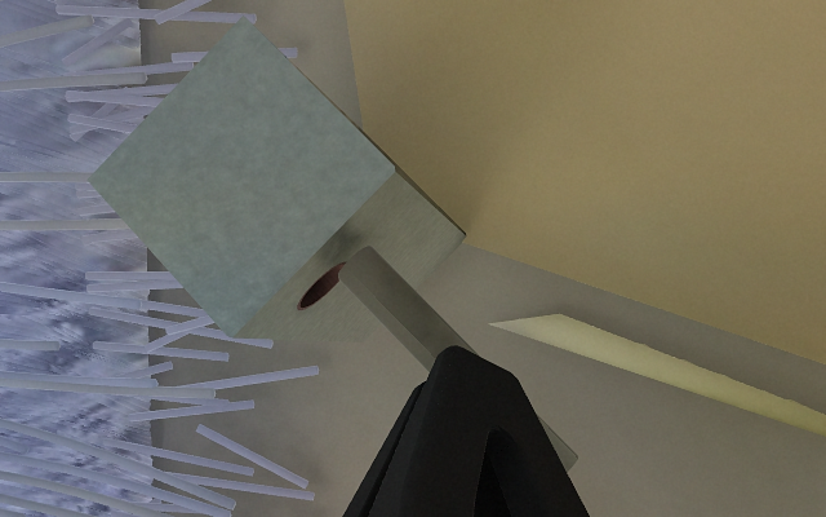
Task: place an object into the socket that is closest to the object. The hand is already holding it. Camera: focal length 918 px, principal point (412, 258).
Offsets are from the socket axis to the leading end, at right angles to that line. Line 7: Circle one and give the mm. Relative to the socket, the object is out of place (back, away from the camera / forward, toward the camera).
Forward, toward the camera, 5.6 mm
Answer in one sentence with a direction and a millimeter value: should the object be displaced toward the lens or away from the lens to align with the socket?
It should be displaced 5.6 mm away from the lens.
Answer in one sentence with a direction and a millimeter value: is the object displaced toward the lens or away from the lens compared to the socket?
It is displaced 5.6 mm toward the lens.
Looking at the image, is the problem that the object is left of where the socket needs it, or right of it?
It's right of it.
